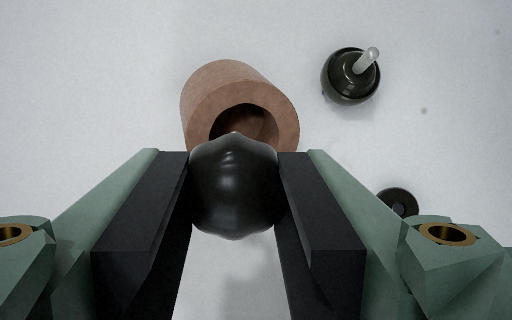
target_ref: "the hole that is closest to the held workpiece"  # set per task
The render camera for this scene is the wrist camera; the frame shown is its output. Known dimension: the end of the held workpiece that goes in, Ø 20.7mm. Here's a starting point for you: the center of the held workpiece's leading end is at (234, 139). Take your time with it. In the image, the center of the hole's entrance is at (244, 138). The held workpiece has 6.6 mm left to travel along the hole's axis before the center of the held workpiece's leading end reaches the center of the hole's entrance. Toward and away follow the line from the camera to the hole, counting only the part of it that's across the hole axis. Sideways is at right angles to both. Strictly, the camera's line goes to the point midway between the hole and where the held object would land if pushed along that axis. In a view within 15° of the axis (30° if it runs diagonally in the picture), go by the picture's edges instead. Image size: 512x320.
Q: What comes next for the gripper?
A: Swing the held workpiece's back end 11.6 degrees to the right, pivoting on its leading end. Shift the held workpiece 3.0 mm to the right and 3.9 mm further from the camera. Then push it straight in.

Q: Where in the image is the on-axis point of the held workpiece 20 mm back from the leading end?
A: (234, 172)

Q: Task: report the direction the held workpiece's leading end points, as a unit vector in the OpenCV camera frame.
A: [-0.04, -0.48, 0.88]

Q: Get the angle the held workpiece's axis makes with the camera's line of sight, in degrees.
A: 25.5

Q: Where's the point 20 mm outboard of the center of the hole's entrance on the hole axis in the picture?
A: (258, 161)

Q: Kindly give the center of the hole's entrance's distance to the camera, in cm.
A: 13.3 cm

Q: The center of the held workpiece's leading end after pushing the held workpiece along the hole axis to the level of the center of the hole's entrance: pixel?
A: (231, 132)
